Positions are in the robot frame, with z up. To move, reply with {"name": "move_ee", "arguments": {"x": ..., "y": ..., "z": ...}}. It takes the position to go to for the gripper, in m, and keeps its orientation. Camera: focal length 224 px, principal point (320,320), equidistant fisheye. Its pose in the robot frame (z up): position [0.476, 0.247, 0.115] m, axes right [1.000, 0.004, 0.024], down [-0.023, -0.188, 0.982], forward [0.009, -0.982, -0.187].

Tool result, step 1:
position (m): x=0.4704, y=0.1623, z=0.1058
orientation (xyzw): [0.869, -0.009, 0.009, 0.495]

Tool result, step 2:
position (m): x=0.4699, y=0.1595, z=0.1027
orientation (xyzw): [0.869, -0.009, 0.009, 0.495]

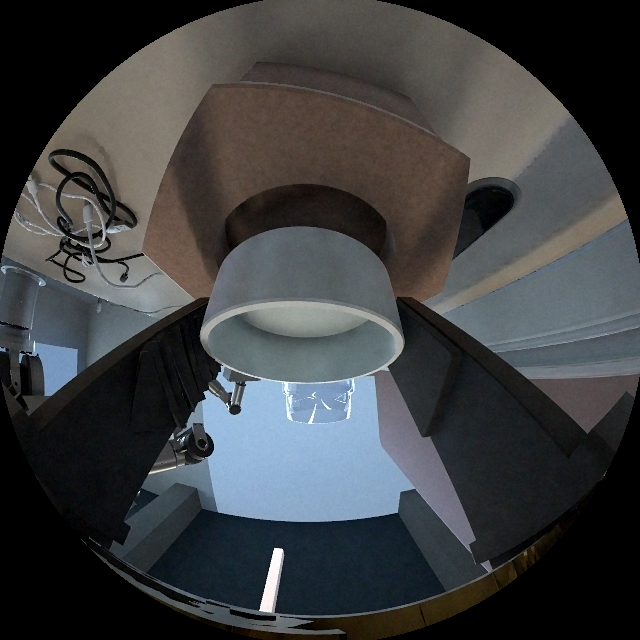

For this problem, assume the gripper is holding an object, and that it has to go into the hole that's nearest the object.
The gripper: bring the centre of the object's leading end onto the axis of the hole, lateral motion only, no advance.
{"name": "move_ee", "arguments": {"x": 0.4708, "y": 0.1666, "z": 0.1003}}
